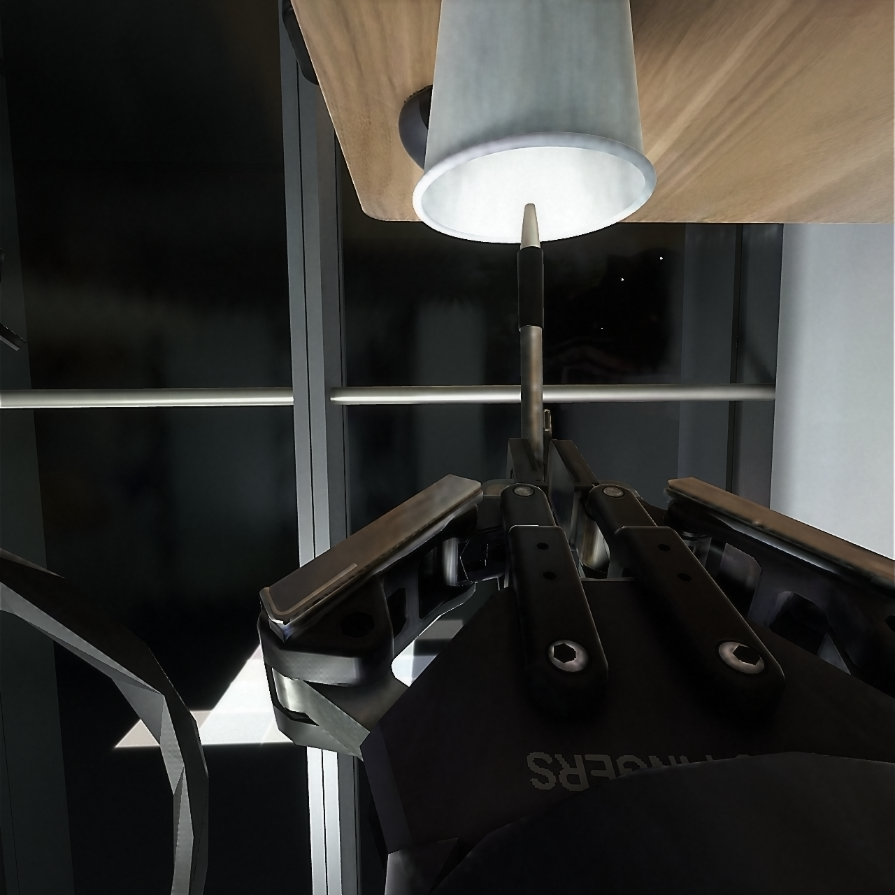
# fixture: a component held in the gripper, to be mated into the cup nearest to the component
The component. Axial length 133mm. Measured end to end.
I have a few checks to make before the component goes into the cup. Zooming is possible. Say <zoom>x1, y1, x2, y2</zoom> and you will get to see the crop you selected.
<zoom>330, 10, 750, 430</zoom>
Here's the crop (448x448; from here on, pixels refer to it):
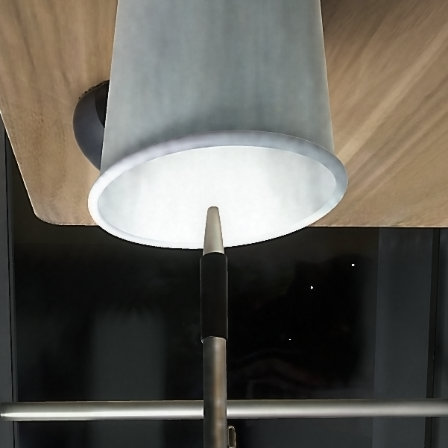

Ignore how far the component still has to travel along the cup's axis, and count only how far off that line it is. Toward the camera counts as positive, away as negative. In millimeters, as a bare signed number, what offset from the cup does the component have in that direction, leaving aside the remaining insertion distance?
1

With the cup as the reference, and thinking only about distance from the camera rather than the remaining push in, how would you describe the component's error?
Closer to the camera than the target

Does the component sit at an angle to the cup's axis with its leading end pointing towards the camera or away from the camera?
Away
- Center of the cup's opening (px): (212, 208)
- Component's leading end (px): (213, 209)
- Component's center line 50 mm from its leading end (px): (214, 345)
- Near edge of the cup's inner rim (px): (212, 148)
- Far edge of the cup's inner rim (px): (212, 246)
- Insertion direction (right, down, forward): [-0.01, -1.00, -0.09]
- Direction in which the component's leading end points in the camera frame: [0.01, -0.99, 0.12]
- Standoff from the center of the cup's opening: 1 mm
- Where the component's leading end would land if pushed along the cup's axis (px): (213, 206)
